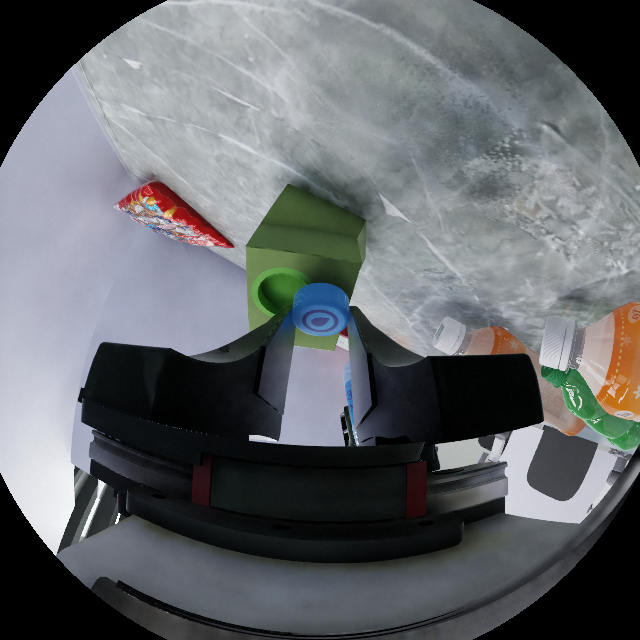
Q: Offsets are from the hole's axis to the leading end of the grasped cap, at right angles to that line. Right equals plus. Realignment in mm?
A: -23.0 mm
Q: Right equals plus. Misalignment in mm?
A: 23.0 mm
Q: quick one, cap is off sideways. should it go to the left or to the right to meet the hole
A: to the left
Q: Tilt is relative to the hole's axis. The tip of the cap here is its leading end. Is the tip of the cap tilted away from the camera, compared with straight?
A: No
